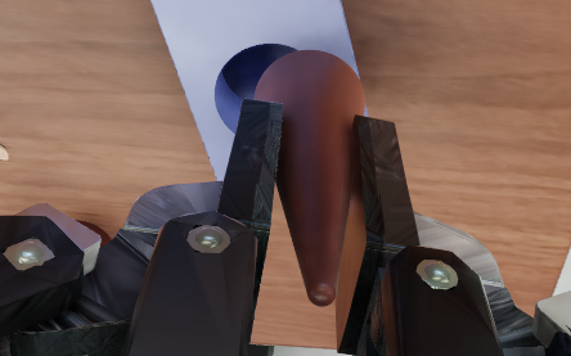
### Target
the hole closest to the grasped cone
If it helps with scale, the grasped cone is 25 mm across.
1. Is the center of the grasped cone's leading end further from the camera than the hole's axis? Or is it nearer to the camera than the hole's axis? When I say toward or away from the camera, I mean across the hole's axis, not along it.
nearer
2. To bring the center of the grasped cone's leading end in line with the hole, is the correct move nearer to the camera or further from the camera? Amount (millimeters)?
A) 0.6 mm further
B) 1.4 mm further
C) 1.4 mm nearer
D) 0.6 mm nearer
B
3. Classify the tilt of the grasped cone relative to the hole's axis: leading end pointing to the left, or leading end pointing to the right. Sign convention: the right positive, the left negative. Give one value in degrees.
1
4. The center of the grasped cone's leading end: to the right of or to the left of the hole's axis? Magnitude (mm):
8.7 mm right
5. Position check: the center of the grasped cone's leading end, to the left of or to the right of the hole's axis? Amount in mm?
8.7 mm right
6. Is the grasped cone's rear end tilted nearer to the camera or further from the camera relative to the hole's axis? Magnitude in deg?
9 degrees nearer
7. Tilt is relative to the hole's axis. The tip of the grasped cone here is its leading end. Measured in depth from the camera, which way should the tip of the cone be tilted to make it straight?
Toward the camera
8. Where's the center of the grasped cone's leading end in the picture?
(309, 104)
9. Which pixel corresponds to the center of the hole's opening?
(270, 96)
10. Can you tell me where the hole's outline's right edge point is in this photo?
(327, 93)
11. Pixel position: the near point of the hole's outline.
(267, 43)
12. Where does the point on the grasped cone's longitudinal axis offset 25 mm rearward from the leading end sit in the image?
(312, 142)
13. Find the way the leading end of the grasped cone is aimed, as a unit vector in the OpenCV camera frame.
[0.00, -0.28, 0.96]
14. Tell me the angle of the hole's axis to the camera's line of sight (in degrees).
25
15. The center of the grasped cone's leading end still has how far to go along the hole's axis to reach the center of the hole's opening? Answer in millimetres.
8.4 mm
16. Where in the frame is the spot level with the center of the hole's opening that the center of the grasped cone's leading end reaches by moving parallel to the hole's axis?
(307, 89)
